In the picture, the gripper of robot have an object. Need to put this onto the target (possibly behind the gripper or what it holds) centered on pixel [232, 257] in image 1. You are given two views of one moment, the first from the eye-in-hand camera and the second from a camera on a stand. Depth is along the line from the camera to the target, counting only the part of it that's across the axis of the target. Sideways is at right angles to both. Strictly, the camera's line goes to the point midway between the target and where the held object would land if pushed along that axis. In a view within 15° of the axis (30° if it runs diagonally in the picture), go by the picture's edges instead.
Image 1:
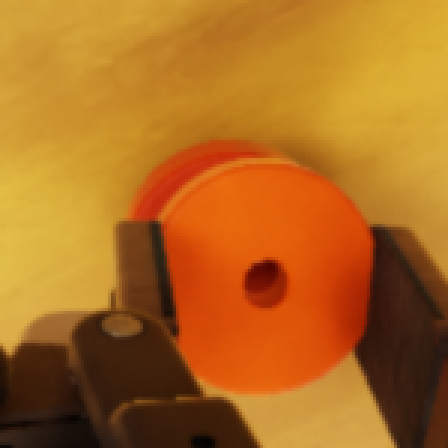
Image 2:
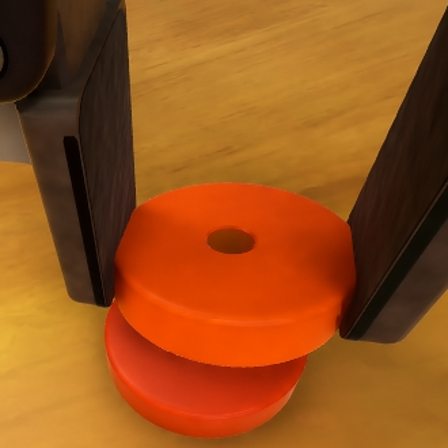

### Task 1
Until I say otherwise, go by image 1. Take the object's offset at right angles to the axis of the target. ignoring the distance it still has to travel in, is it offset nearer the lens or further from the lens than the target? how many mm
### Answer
nearer the lens, 0.6 mm

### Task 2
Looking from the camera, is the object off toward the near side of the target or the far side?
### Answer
Near side

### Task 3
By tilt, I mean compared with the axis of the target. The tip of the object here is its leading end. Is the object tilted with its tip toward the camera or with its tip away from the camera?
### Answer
It's tilted 10° with its tip away from the camera.

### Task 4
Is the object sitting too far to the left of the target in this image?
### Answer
No

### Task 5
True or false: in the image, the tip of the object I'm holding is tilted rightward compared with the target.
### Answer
False

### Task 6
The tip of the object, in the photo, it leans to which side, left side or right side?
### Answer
left
